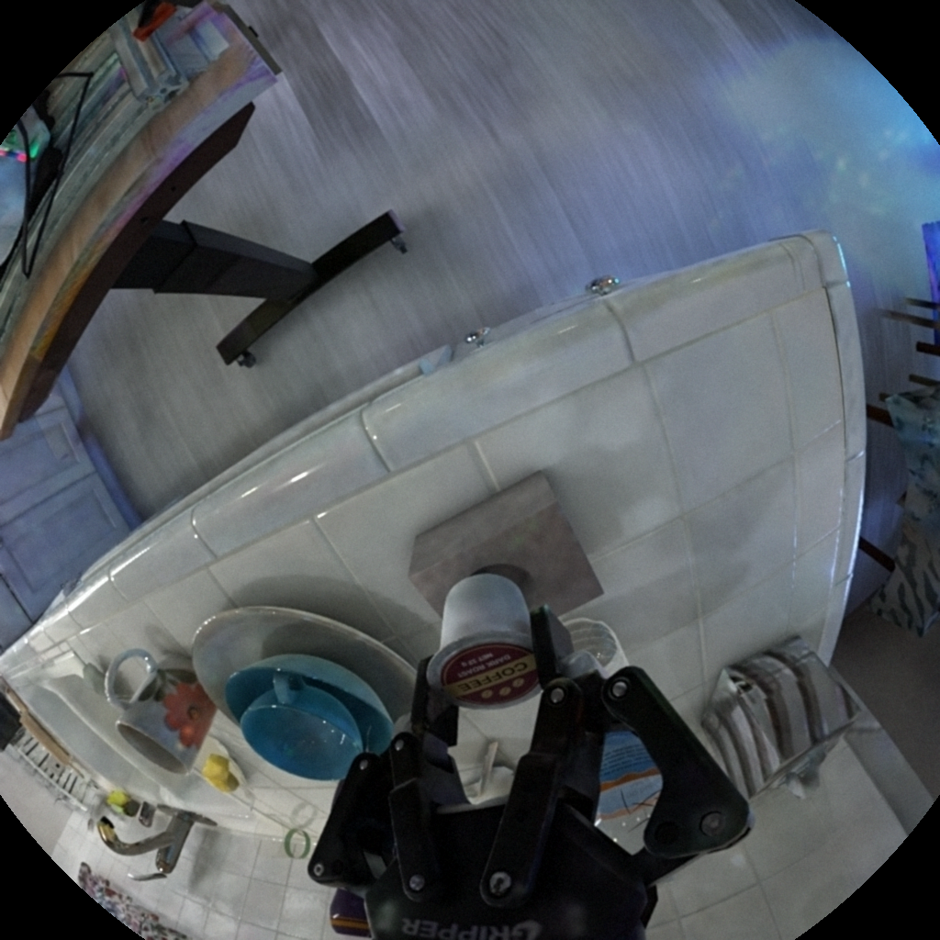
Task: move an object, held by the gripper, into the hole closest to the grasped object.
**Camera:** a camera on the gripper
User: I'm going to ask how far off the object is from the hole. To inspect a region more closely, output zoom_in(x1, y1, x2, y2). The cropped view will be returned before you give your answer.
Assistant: zoom_in(360, 490, 640, 770)
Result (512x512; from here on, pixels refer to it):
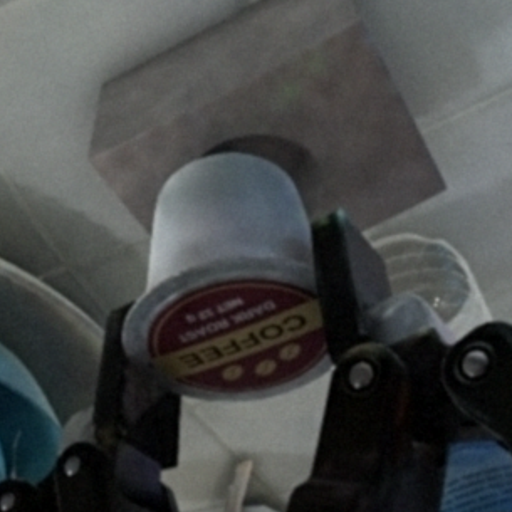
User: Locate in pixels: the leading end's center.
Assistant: (227, 206)
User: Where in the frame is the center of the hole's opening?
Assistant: (254, 192)
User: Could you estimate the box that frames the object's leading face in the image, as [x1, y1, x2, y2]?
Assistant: [156, 150, 297, 255]
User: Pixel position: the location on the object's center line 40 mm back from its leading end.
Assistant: (240, 321)
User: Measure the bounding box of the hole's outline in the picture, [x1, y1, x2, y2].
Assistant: [184, 134, 323, 243]
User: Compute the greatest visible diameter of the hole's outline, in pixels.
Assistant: 140 px
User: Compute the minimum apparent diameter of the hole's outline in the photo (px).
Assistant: 107 px
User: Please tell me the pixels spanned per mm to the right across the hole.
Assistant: 3.4
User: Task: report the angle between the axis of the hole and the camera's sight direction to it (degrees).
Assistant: 38.7°
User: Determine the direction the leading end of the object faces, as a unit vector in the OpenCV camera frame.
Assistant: [-0.04, -0.37, 0.93]
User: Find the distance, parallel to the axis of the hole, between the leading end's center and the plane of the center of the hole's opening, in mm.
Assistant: 20.1 mm
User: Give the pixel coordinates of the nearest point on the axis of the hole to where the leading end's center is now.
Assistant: (261, 236)
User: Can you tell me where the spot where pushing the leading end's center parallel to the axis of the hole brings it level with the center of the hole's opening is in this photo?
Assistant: (223, 162)
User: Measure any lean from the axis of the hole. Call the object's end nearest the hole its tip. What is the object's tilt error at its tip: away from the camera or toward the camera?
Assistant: The tip is off by 1.7° toward the camera.
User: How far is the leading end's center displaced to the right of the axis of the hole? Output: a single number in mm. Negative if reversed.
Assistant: -7.9
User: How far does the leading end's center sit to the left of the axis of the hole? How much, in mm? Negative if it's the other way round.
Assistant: 7.9
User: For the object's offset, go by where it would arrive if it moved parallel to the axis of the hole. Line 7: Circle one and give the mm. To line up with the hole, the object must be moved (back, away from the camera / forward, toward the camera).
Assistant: Back, away from the camera, 12.4 mm
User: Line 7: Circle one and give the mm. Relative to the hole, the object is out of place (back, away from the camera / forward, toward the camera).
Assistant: Forward, toward the camera, 12.4 mm
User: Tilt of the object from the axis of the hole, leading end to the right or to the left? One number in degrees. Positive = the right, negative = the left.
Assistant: -0.6
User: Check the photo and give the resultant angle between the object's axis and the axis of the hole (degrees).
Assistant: 1.8°
